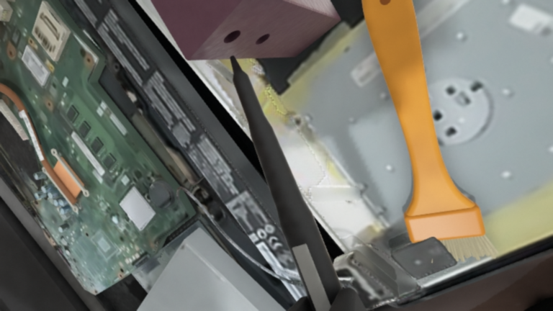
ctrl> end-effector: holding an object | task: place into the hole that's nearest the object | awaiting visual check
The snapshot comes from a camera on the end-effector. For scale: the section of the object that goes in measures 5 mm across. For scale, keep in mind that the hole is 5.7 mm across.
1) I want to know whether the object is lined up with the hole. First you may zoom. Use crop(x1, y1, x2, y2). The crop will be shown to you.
crop(170, 0, 340, 170)
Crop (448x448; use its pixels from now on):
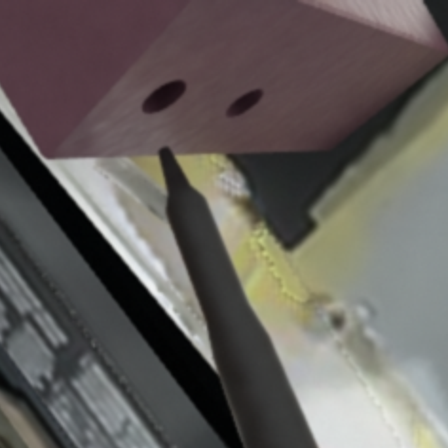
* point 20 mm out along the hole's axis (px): (256, 253)
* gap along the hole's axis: 0.005 m
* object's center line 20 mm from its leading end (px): (228, 313)
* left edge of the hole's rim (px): (142, 111)
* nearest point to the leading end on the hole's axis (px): (187, 135)
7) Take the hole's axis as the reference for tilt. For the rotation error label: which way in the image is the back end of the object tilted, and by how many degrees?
Left, 9°
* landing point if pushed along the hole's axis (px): (141, 112)
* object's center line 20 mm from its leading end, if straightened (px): (256, 305)
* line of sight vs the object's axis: 62°
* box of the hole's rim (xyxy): [141, 80, 186, 113]
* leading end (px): (163, 150)
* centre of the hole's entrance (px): (164, 97)
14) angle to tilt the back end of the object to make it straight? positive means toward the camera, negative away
-9°
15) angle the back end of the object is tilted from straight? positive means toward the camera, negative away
+9°
